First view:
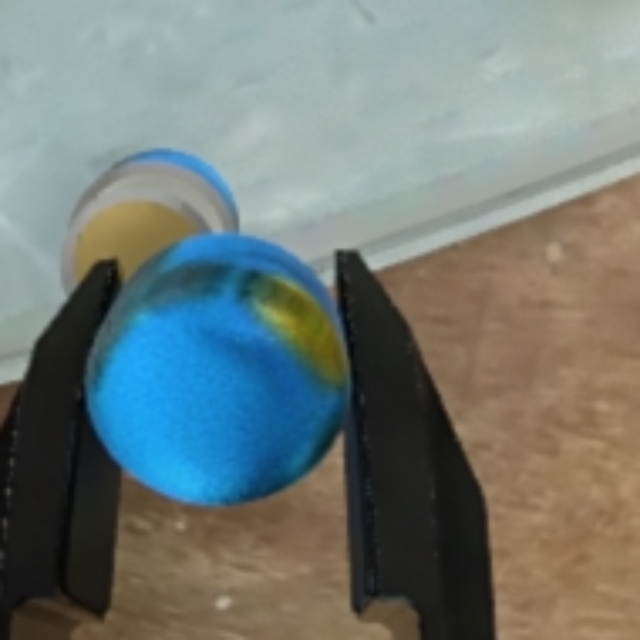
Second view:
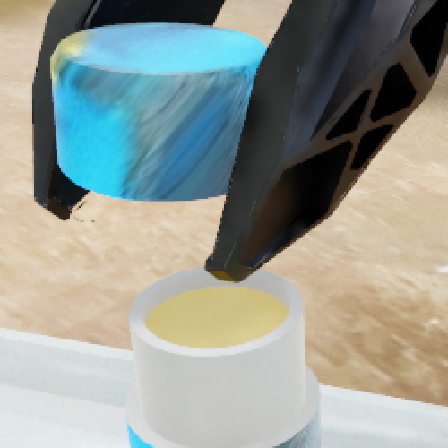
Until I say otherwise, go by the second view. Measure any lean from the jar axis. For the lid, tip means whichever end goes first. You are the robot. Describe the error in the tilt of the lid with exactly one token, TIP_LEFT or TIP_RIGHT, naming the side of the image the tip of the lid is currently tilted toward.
TIP_LEFT
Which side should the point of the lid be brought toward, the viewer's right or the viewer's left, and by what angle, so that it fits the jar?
The viewer's right, 4°
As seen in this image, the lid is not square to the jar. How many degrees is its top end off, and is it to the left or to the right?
4 degrees, to the right
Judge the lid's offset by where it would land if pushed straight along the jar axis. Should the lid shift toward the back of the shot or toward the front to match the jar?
Toward the front
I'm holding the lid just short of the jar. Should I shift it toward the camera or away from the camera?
I should shift it toward the camera.
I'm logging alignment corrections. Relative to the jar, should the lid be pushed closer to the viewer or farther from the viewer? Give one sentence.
It should be pushed closer to the viewer.
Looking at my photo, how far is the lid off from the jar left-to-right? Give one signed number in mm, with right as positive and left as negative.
-5.7 mm
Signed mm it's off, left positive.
5.7 mm
